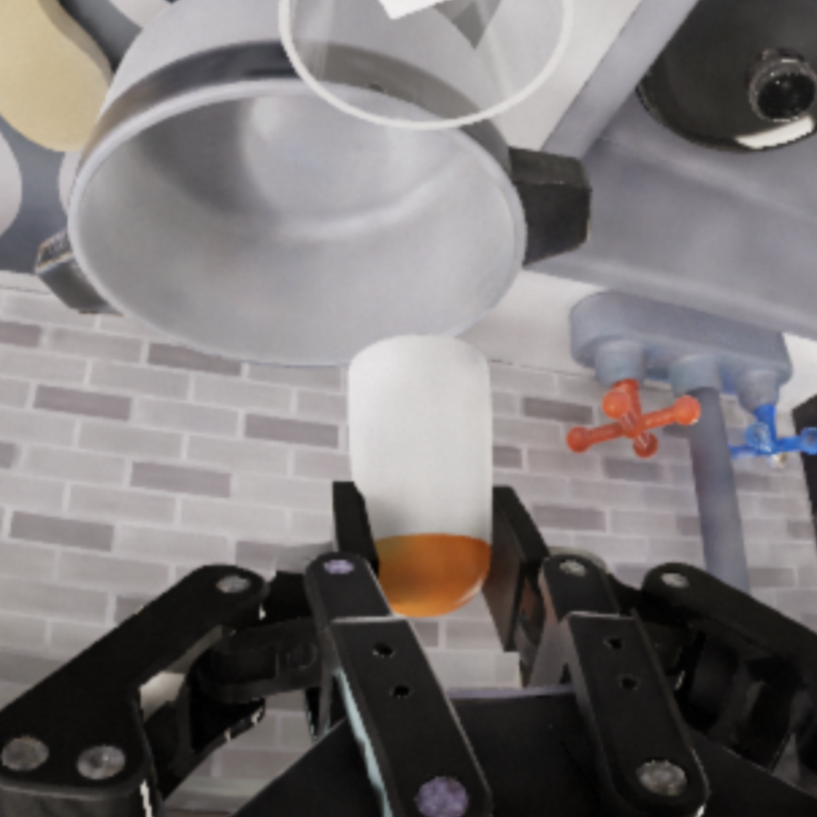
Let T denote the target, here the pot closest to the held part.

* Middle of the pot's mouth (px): (295, 261)
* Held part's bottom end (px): (418, 368)
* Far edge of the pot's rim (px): (306, 365)
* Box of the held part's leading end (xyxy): [349, 332, 487, 398]
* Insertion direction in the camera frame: [0.03, -0.89, 0.46]
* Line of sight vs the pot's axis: 54 degrees
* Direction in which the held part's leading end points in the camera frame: [0.03, -0.88, 0.47]
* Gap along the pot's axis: 34 mm
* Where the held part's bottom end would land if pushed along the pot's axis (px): (413, 256)
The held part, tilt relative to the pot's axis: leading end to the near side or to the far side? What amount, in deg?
Far side, 1 degree
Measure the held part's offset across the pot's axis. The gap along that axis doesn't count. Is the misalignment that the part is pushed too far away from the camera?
No
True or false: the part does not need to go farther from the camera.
False
